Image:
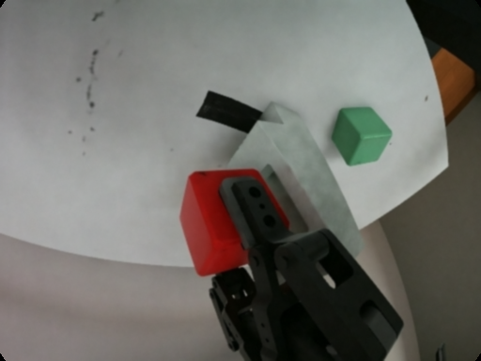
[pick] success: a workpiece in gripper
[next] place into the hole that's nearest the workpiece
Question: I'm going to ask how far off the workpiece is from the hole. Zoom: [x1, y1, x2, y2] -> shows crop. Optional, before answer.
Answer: [160, 90, 370, 300]
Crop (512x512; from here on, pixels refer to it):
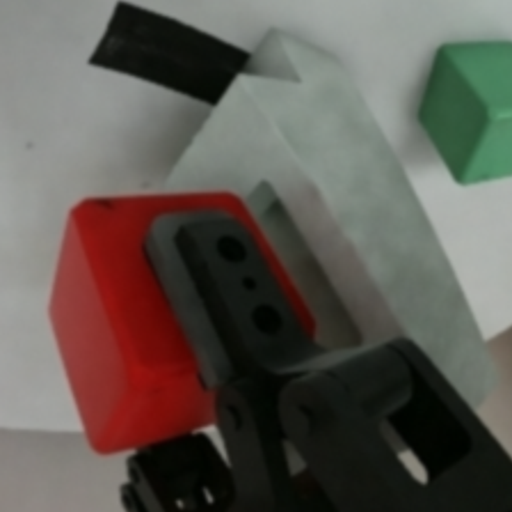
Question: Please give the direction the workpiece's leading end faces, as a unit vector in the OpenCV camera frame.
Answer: [0.86, -0.07, 0.51]
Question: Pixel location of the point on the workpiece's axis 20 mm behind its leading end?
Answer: [179, 320]
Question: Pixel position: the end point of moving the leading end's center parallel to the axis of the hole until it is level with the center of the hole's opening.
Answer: [259, 303]
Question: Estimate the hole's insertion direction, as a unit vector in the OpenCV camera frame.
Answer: [0.77, -0.10, 0.63]
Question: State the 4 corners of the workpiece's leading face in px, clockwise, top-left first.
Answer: [238, 188], [327, 333], [243, 416], [183, 290]
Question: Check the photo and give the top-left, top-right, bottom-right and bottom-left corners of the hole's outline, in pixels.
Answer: [265, 175], [366, 343], [250, 412], [180, 274]
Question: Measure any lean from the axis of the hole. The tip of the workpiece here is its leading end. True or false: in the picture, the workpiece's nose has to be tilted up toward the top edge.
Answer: True
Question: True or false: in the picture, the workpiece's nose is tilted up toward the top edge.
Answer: False
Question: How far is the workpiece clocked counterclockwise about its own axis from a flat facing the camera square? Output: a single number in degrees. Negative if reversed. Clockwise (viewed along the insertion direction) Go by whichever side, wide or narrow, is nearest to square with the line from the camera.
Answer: 28
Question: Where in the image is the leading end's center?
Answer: [242, 308]
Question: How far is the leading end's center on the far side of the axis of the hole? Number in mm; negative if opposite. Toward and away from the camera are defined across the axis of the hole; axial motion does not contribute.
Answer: -0.4
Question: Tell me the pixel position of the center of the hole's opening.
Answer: [258, 303]
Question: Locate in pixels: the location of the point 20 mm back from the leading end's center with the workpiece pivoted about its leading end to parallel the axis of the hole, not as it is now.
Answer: [186, 325]
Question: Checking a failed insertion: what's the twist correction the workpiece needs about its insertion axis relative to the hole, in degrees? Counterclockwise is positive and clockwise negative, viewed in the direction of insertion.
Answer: -8°
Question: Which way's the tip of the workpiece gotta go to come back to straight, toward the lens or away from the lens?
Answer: Away
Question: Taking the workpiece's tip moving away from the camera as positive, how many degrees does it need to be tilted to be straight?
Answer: 7°
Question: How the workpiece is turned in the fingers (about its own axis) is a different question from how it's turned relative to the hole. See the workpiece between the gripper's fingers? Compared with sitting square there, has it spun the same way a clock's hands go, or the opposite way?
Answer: It has spun the opposite way to a clock's hands, by 7°.
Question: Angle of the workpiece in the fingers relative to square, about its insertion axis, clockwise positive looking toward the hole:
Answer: -7°
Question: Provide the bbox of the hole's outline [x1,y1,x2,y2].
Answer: [180, 175, 366, 412]
